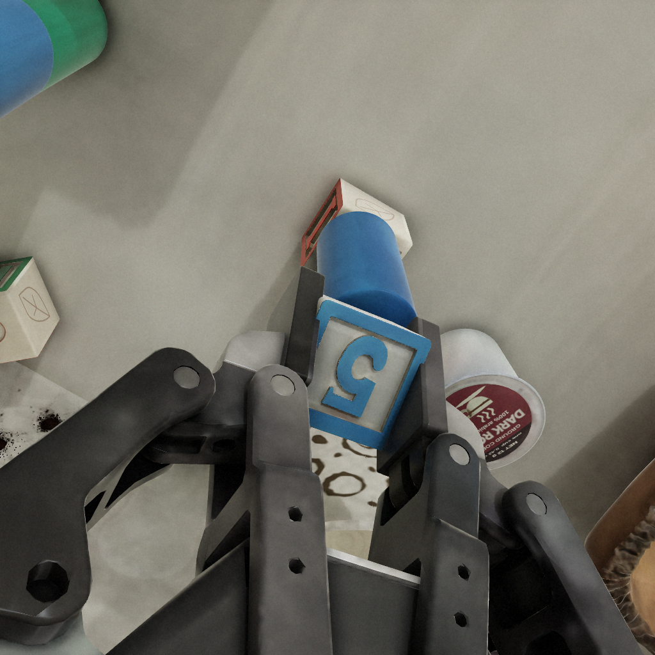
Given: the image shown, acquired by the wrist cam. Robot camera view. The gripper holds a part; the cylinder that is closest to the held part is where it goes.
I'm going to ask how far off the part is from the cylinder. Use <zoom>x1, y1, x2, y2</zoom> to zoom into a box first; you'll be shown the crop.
<zoom>180, 200, 470, 490</zoom>
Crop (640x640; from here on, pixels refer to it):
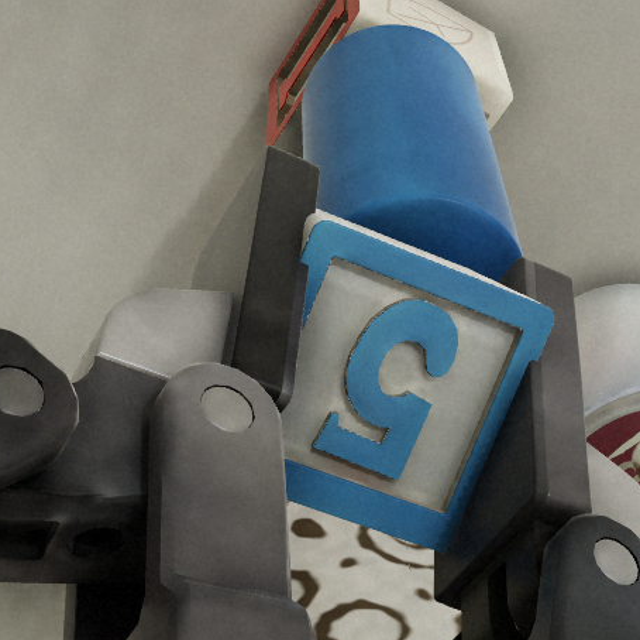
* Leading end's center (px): [331, 340]
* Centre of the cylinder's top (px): [418, 294]
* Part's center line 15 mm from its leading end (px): [357, 366]
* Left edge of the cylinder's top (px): [306, 304]
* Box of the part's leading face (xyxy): [180, 188, 478, 485]
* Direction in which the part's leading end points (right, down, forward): [-0.20, -0.16, 0.97]
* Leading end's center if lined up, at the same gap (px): [423, 329]
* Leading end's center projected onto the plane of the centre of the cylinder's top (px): [329, 304]
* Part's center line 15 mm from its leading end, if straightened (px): [334, 410]

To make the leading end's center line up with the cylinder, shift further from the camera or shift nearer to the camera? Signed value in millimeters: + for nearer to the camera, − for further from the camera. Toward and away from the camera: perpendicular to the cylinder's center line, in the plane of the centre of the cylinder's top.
0

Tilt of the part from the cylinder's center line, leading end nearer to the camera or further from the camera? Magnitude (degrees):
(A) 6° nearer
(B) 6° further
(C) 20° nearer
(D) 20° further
D
